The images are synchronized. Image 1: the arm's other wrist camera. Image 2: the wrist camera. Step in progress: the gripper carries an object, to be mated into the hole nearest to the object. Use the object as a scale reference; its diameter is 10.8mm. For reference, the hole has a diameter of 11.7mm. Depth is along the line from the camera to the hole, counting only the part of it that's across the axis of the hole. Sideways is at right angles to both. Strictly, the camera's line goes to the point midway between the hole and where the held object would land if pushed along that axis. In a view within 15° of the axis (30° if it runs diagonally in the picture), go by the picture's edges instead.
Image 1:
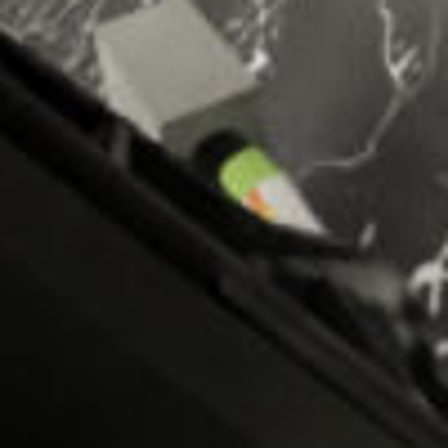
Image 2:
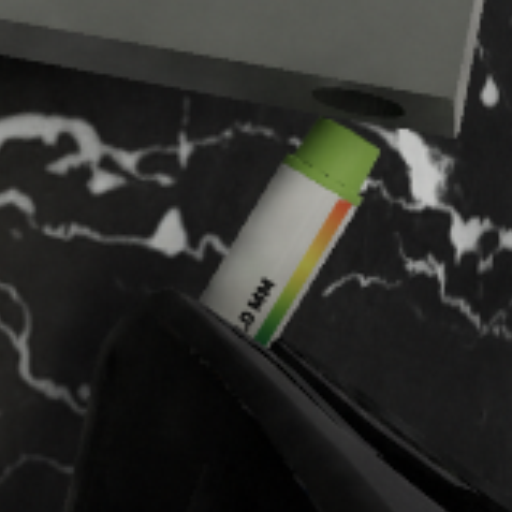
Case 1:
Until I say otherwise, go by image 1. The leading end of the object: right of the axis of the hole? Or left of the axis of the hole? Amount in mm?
right, 2.4 mm
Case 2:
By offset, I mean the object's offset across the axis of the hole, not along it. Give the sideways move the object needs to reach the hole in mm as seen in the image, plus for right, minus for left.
-2.4 mm
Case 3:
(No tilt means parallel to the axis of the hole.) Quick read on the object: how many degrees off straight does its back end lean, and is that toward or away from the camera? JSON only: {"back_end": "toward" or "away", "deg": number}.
{"back_end": "away", "deg": 20}
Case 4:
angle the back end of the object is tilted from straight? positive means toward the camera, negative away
-20°
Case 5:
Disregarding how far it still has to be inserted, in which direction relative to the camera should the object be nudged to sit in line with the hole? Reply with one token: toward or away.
toward
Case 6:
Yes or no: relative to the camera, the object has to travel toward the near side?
Yes
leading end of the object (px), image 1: (240, 164)
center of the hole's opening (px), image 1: (218, 157)
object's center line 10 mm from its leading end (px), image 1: (270, 208)
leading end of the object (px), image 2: (350, 133)
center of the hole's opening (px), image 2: (358, 103)
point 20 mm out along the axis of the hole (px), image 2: (323, 262)
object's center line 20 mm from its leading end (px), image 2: (267, 271)
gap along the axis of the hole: 3.2 mm
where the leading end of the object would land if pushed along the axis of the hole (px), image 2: (356, 108)
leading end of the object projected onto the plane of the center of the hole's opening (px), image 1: (232, 153)
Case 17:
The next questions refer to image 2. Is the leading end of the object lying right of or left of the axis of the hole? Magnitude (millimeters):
left, 0.1 mm
